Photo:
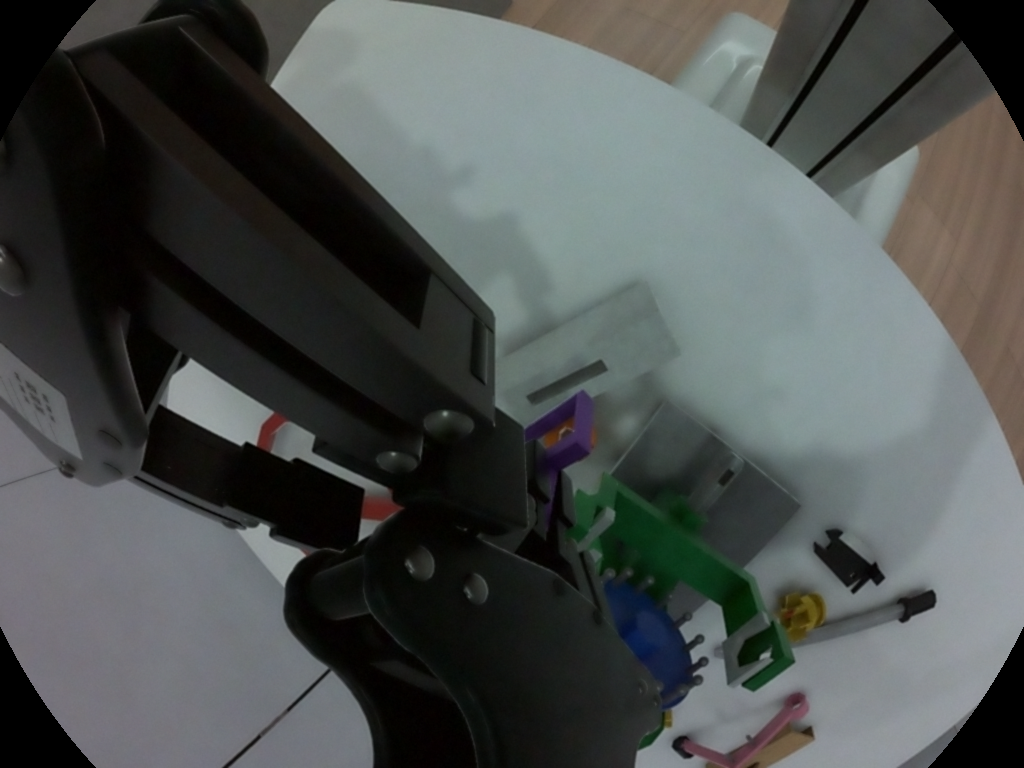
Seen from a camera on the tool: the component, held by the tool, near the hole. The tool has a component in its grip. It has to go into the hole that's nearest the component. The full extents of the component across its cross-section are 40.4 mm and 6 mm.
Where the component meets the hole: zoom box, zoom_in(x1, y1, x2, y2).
zoom_in(450, 250, 690, 490)
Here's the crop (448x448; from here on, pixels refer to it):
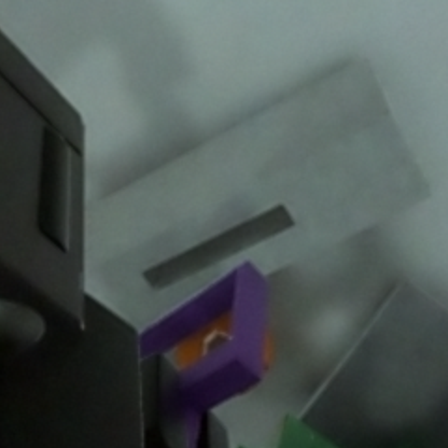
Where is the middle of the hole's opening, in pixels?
(215, 249)
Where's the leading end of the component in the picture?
(176, 317)
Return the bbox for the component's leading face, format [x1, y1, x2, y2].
[97, 253, 266, 371]
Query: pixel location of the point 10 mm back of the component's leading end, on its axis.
(168, 353)
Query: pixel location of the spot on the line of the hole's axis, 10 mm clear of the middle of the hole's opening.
(212, 272)
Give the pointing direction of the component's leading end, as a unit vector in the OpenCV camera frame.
[0.20, -0.56, 0.80]
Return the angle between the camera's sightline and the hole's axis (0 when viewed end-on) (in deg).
33.0°
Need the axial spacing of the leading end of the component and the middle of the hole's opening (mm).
44.4 mm
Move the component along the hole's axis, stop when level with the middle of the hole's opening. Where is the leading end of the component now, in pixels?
(197, 201)
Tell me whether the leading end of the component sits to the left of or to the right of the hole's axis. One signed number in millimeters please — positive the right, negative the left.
-6.0
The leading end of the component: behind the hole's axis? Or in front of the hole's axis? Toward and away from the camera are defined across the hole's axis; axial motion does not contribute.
in front
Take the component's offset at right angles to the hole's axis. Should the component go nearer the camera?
No
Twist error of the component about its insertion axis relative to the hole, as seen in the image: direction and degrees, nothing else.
counterclockwise 10.9°
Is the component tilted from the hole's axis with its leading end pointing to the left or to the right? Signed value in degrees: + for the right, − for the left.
+1.1
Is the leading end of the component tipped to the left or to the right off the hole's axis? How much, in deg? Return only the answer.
right, 1.1°
